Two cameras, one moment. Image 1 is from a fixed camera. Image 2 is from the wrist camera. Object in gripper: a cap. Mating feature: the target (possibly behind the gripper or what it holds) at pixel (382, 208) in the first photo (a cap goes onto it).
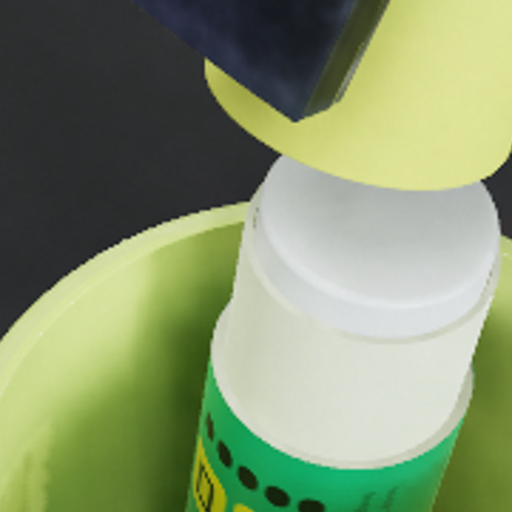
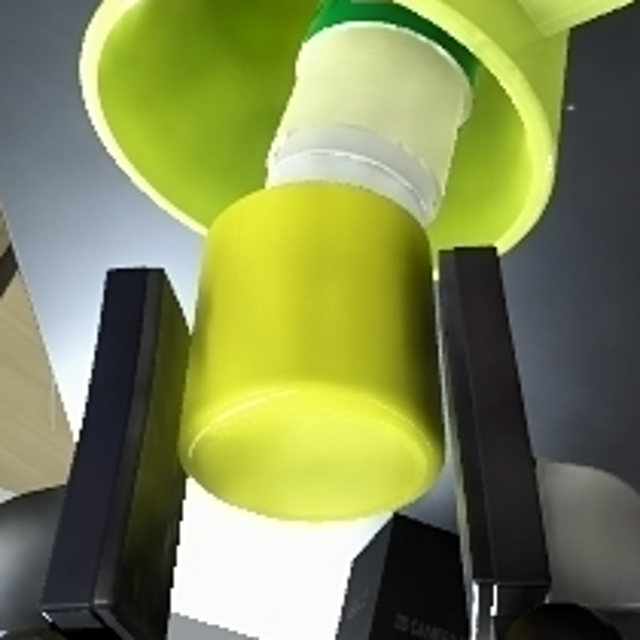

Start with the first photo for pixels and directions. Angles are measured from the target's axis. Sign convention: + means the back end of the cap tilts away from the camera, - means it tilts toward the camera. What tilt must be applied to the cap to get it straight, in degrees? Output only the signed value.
-14

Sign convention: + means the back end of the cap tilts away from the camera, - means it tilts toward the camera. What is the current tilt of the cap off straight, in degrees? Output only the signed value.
+14

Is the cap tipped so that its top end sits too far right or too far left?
right

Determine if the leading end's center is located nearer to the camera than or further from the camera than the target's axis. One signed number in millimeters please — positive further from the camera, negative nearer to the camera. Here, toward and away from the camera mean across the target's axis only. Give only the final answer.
2
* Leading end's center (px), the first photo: (361, 99)
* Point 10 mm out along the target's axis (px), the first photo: (400, 140)
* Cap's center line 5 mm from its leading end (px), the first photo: (374, 55)
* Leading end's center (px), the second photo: (317, 257)
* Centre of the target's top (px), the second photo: (345, 209)
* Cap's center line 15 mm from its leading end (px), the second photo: (314, 354)
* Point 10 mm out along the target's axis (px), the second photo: (328, 266)
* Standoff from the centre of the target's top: 12 mm
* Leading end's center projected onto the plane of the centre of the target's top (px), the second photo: (339, 187)
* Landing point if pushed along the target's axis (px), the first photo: (342, 184)

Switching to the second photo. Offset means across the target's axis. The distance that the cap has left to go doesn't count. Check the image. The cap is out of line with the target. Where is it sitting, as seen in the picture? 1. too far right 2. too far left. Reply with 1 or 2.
2

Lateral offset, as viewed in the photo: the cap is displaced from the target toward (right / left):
Left
